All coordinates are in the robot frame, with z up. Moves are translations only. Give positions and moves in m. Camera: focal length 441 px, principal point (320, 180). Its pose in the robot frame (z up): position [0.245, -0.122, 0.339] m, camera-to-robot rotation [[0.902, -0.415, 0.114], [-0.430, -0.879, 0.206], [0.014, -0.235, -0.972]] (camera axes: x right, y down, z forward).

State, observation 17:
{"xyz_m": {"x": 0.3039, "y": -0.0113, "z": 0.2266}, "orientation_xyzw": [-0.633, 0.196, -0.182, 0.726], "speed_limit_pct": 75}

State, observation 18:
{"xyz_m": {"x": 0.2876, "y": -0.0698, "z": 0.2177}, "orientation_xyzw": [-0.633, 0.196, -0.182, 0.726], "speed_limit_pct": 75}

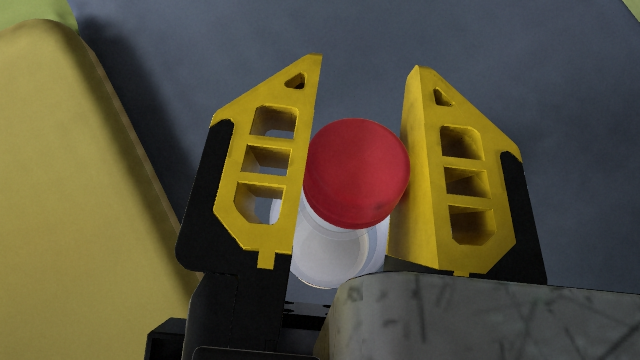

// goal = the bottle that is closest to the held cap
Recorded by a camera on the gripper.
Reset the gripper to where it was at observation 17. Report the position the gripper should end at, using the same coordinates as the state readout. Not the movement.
{"x": 0.3039, "y": -0.0113, "z": 0.2266}
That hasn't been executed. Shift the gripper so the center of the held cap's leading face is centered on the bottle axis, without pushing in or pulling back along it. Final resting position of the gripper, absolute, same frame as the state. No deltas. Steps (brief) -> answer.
Now at {"x": 0.2876, "y": -0.0698, "z": 0.2177}
Move by {"x": -0.0011, "y": 0.0014, "z": 0.0000}
x: 0.2876 - 0.0011 = 0.2865
y: -0.0698 + 0.0014 = -0.0684
z: 0.2177 + 0.0000 = 0.2177
Final answer: {"x": 0.2865, "y": -0.0684, "z": 0.2177}
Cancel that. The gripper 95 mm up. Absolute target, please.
{"x": 0.2876, "y": -0.0698, "z": 0.3127}
